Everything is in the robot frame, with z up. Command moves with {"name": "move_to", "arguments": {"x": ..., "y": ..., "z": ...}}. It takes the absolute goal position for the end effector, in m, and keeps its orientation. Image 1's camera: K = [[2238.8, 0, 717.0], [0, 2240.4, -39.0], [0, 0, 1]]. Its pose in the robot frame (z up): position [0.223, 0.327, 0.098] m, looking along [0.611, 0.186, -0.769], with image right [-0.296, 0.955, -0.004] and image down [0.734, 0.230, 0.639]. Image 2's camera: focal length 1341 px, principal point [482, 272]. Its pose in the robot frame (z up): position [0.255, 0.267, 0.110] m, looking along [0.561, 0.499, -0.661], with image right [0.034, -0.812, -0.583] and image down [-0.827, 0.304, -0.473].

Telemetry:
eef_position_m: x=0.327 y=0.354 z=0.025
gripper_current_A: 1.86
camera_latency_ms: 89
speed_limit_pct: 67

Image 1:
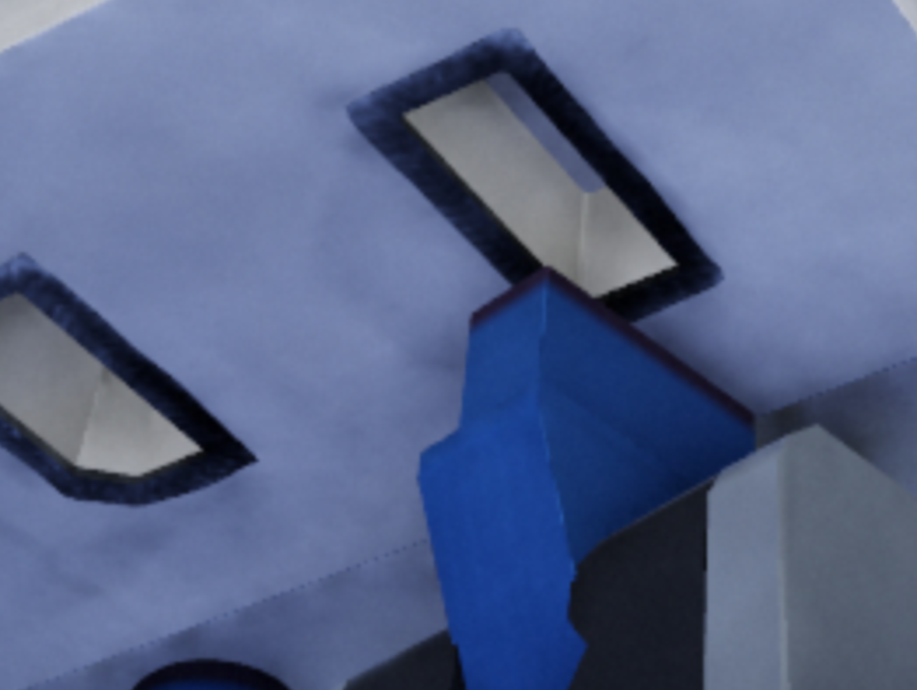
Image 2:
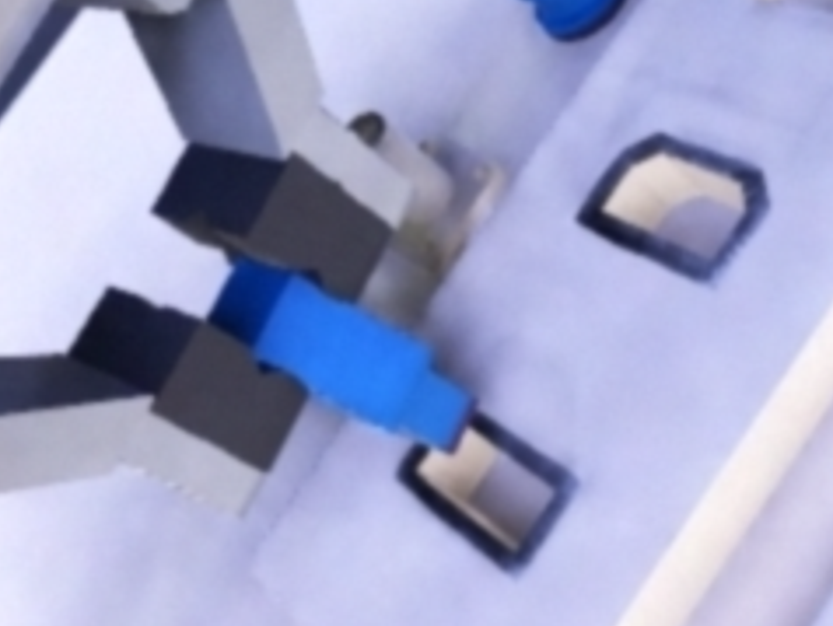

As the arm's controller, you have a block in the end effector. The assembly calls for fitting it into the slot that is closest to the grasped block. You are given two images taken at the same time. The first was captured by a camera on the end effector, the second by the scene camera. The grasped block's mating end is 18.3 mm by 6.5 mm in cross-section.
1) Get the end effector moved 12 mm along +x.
{"name": "move_to", "arguments": {"x": 0.339, "y": 0.354, "z": 0.025}}
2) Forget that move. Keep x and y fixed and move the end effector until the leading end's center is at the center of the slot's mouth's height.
{"name": "move_to", "arguments": {"x": 0.327, "y": 0.354, "z": 0.021}}
